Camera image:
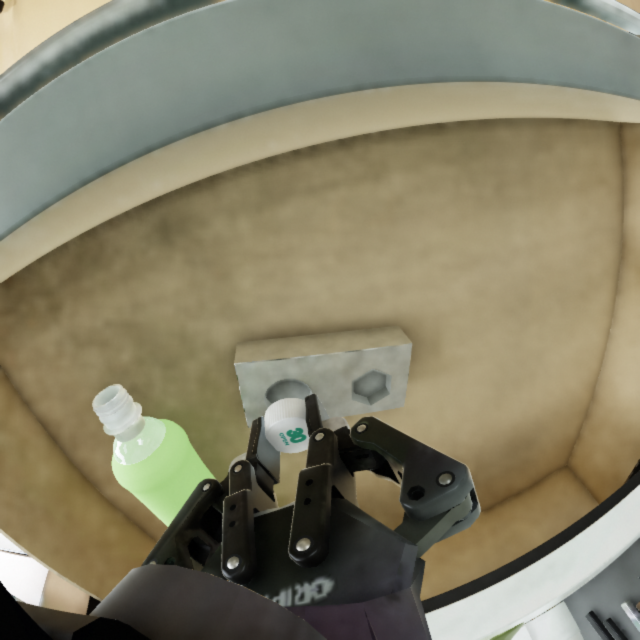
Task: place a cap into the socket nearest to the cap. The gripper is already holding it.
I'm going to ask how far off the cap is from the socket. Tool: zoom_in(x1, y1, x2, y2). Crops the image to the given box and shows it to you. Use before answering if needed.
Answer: zoom_in(250, 350, 350, 450)
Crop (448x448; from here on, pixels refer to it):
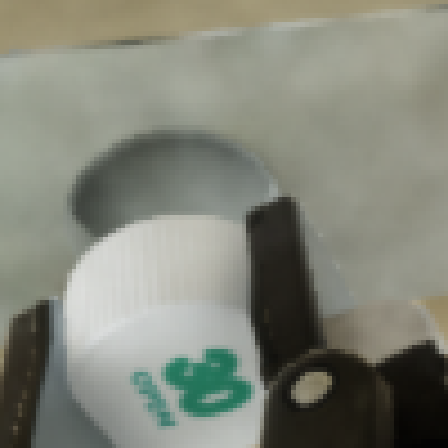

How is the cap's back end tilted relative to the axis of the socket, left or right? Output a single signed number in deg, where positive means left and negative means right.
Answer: 0

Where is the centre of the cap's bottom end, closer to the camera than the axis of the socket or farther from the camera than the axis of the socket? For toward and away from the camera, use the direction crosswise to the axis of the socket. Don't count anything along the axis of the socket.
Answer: closer
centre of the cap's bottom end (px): [181, 300]
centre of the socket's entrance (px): [172, 218]
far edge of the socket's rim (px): [182, 298]
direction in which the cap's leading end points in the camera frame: [-0.15, -0.45, 0.88]
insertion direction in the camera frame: [-0.15, -0.42, 0.89]
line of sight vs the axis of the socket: 39°
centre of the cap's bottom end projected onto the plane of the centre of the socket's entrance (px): [168, 196]
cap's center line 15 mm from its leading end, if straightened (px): [191, 380]
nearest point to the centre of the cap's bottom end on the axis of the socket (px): [185, 322]
